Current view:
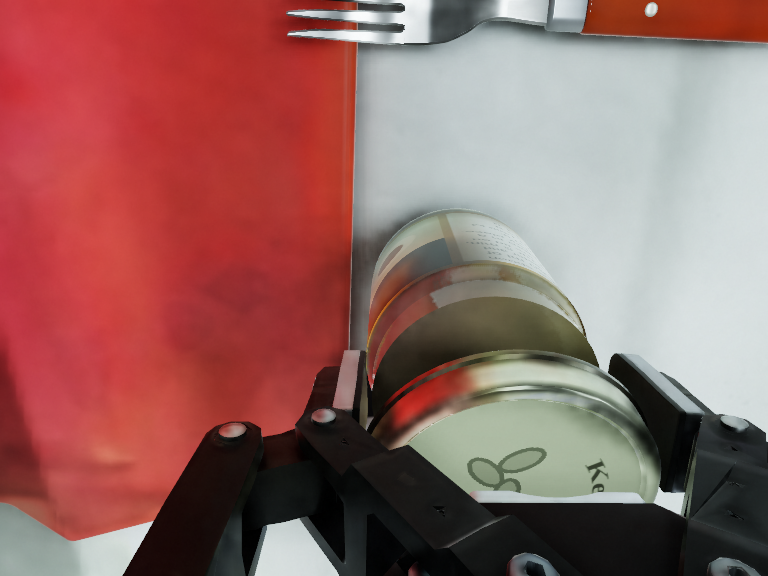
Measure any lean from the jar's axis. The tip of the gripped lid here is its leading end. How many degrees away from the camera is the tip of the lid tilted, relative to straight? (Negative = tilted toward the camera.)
-6°
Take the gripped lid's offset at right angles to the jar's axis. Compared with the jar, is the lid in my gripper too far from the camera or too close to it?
It's too far from the camera.
